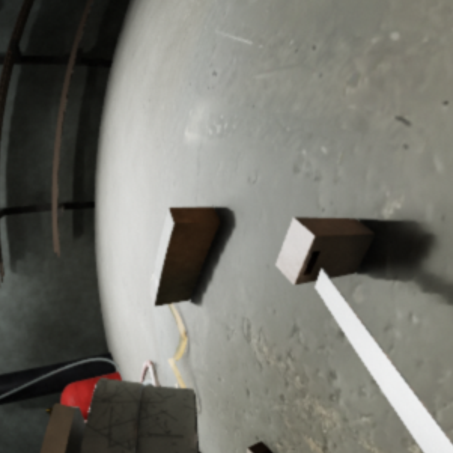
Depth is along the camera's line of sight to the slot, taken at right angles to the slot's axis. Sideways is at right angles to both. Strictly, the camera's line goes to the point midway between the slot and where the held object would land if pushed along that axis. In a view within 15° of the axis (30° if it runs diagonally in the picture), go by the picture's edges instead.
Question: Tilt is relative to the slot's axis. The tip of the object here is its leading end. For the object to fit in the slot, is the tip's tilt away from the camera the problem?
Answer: Yes

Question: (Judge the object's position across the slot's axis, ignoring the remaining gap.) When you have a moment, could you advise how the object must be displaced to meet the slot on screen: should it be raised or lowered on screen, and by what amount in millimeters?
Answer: Raised, 3.4 mm

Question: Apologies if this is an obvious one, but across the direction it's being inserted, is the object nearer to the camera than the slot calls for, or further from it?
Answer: further

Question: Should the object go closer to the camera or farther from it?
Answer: Closer

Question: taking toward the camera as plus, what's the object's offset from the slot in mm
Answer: -5.7 mm
